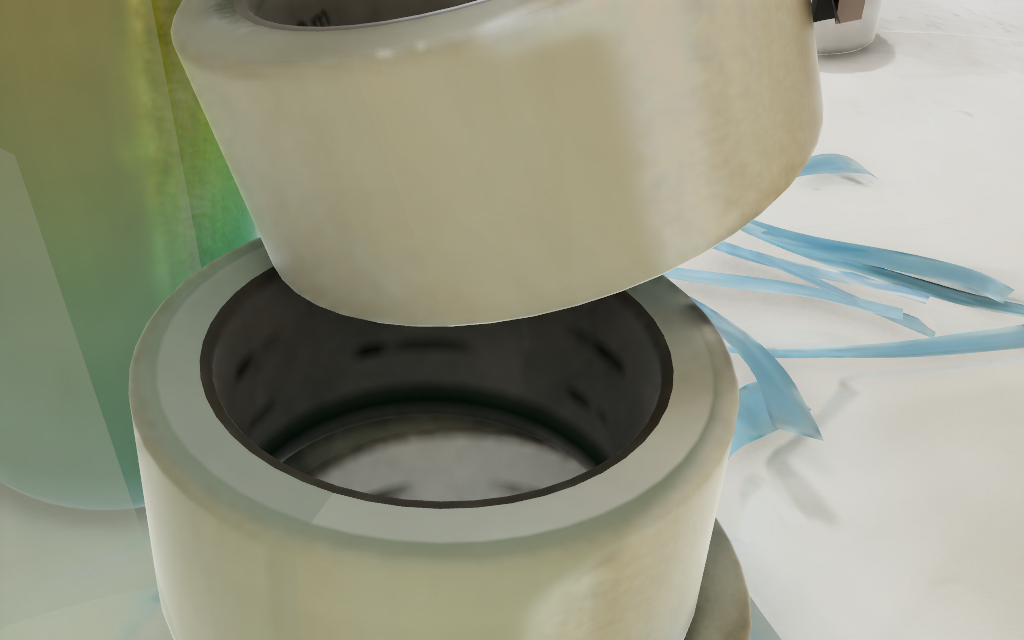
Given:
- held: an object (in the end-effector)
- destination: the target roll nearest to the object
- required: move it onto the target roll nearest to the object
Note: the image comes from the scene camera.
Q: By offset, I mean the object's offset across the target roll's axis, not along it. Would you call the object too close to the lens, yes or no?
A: No
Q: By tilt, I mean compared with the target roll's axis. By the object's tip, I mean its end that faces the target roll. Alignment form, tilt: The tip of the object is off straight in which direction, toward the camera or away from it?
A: The tip is off straight by 2° away from the camera.
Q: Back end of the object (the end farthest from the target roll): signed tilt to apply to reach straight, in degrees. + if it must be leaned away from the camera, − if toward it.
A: 2°
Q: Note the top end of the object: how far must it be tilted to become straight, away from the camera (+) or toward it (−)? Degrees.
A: 2°
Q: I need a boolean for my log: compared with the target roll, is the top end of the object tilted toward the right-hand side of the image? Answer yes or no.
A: no
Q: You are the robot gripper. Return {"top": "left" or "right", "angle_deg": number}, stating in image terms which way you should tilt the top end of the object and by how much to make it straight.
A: {"top": "right", "angle_deg": 19}
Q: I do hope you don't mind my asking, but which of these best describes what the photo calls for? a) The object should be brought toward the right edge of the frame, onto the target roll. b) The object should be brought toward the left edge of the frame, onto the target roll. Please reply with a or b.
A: b
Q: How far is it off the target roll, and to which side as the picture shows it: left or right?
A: 15.3 mm to the right
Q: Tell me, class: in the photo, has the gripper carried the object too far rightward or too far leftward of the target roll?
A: It has carried it too far rightward.
